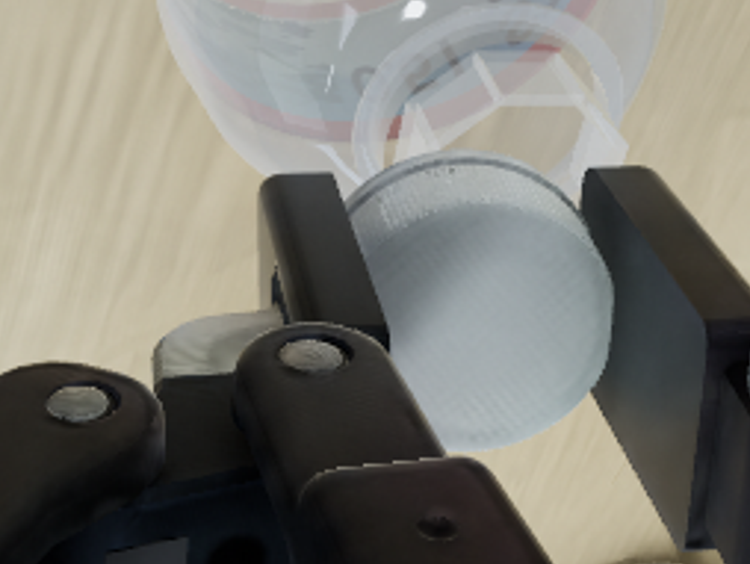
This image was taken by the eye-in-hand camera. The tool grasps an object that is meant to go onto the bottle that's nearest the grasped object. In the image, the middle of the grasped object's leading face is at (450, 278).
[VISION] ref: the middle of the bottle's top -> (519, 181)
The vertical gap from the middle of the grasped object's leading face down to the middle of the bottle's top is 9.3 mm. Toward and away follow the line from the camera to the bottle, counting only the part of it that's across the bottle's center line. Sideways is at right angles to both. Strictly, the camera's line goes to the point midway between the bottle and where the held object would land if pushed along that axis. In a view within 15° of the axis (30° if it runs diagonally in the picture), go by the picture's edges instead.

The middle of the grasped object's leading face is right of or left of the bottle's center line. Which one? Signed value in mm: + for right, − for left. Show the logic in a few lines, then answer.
Leading end at (450, 278), bottle at (519, 181)
Gap along the axis ≈ 9.3 mm
Pushed straight on, it lands at (427, 224)
Its miss has a component of 101.8 px left
Scale that way ≈ 9.53 px/mm
Offset = 101.8 / 9.53 = 10.7 mm
Final answer: -10.7

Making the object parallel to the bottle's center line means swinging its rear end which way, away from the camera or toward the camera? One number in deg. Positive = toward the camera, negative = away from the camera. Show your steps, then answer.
If it were straight, the object would be seen about 42° from end-on
It's seen about 28° from end-on
Its rear end leans 42 - 28 = 14° toward the camera, so its leading end points away from the camera
Final answer: -14

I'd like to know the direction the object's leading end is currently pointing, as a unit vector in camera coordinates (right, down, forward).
[0.02, -0.37, 0.93]

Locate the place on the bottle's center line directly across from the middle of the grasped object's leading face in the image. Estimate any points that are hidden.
(547, 234)

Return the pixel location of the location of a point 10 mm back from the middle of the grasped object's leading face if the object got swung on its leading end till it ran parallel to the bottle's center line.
(479, 341)
